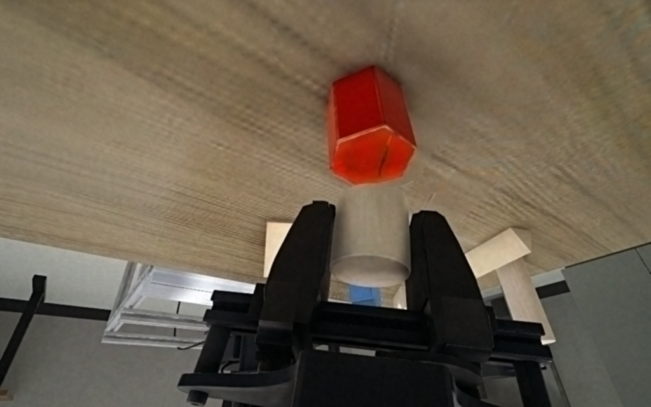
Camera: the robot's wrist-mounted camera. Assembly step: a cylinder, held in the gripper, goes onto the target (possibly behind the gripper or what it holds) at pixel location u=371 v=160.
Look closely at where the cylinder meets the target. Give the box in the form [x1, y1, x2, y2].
[260, 100, 520, 360]
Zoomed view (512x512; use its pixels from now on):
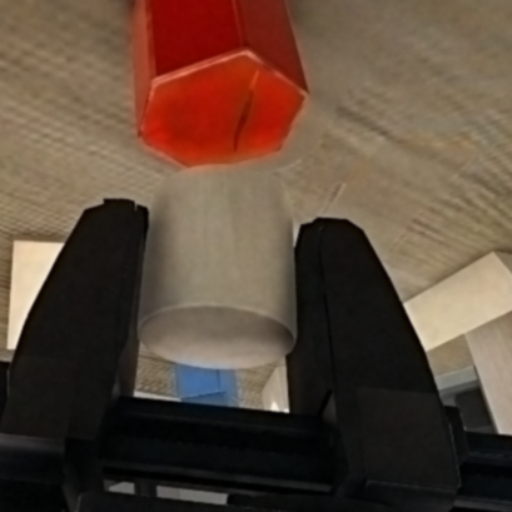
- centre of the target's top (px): [219, 119]
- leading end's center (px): [220, 206]
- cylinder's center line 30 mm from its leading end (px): [214, 341]
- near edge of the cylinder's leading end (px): [214, 162]
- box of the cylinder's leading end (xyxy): [150, 162, 292, 242]
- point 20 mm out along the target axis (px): [229, 190]
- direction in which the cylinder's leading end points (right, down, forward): [0.12, -0.82, 0.56]
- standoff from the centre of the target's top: 25.0 mm
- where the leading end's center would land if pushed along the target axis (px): [208, 115]

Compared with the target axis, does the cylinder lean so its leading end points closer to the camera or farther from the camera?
farther

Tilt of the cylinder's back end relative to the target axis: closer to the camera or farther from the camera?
closer

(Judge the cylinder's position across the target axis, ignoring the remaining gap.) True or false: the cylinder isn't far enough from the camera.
True

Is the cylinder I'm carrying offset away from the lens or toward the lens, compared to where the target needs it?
It's offset toward the lens.

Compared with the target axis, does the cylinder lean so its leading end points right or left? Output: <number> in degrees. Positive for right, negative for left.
+8

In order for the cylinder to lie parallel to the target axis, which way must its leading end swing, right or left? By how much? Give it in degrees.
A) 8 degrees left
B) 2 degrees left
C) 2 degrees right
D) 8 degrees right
A
